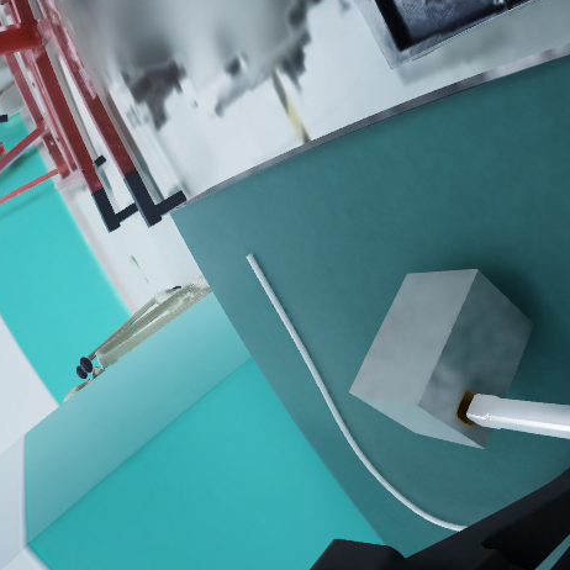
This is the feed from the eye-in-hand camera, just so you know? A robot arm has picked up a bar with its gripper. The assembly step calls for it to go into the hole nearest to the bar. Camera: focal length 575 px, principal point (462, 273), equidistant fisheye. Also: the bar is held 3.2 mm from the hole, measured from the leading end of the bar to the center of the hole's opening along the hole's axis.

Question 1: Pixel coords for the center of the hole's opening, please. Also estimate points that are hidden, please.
(469, 408)

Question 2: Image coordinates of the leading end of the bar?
(477, 409)

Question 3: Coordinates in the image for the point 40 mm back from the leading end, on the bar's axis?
(558, 420)

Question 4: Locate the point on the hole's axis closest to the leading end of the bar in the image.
(476, 409)

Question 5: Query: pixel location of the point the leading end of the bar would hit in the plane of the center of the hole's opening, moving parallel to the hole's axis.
(471, 408)

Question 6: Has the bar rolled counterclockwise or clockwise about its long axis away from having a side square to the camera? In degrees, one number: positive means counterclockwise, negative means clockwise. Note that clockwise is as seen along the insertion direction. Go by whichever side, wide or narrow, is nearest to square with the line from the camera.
-19

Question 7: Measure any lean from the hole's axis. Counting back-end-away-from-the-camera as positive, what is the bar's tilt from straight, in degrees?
-9 degrees

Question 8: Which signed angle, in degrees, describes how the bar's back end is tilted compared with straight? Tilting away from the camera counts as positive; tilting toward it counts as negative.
-9°

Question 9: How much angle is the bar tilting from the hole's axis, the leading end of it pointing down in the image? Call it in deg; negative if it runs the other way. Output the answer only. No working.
1

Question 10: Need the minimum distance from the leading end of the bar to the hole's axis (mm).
1 mm
